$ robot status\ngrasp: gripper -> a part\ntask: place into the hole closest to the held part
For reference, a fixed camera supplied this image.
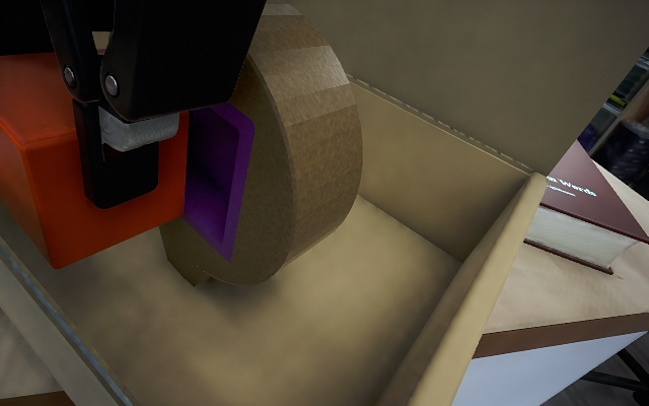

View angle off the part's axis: 65°

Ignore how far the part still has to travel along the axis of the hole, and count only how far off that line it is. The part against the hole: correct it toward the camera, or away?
toward the camera
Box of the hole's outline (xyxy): [142, 57, 240, 245]

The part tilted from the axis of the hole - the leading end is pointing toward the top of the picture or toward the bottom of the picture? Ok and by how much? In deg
0°

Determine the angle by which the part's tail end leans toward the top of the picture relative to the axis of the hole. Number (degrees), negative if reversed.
0
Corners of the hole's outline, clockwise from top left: [142, 57], [240, 130], [222, 245], [146, 174]
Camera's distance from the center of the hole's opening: 15.7 cm
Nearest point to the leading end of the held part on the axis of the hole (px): [182, 157]
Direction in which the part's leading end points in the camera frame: [0.61, -0.37, 0.70]
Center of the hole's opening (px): [184, 156]

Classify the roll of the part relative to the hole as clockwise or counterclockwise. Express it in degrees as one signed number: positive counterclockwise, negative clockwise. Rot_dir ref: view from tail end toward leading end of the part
-1
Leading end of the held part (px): [150, 135]
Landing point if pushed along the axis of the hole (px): [152, 134]
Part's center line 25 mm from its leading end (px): [86, 151]
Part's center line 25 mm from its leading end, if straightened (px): [86, 151]
